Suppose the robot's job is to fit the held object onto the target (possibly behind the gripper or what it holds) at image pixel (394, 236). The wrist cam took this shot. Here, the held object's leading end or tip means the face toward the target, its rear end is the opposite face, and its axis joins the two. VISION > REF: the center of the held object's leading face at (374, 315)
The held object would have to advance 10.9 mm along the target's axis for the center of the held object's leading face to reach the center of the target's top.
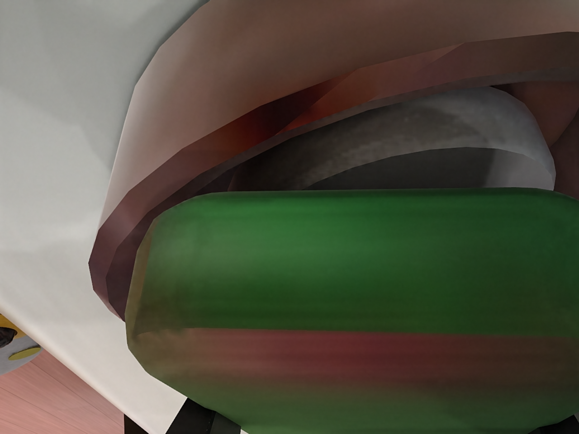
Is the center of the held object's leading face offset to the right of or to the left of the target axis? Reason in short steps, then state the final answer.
Leading end at (374, 315), target at (394, 236)
Gap along the axis ≈ 10.9 mm
Pushed straight on, it lands at (357, 246)
Its miss has a component of 37.5 px to the left
Scale that way ≈ 6.74 px/mm
Offset = 37.5 / 6.74 = 5.6 mm
Answer: left

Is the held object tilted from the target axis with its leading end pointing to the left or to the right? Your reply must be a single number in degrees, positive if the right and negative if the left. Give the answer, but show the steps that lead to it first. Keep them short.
Leading end at (374, 315)
10 mm back along its center line: (374, 387)
If it were straight, that would be at (391, 386)
The difference has a component of 16.5 px to the left
At about 7.47 px/mm, that's 16.5 / 7.47 = 2.2 mm
Its rear end leans asin(2.2 / 10) = 13° that way, so its leading end points to the right
Answer: 13

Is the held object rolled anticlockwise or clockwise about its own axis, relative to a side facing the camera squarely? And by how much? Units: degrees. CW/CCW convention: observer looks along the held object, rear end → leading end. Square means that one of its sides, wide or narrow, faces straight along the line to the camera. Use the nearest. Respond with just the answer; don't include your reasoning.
anticlockwise, 1°

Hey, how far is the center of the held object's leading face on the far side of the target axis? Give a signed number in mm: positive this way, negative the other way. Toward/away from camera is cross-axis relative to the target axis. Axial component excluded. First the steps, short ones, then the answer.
Leading end at (374, 315), target at (394, 236)
Gap along the axis ≈ 10.9 mm
Pushed straight on, it lands at (357, 246)
Its miss has a component of 0.4 px further from the camera
Scale that way ≈ 2.6 px/mm
Offset = 0.4 / 2.6 = 0.2 mm
Answer: 0.2

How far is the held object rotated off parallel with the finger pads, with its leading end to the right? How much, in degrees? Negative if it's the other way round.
0

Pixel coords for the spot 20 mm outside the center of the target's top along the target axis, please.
(430, 370)

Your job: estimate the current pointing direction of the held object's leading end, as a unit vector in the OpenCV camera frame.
[0.06, -0.89, 0.45]

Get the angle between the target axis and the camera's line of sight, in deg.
67°
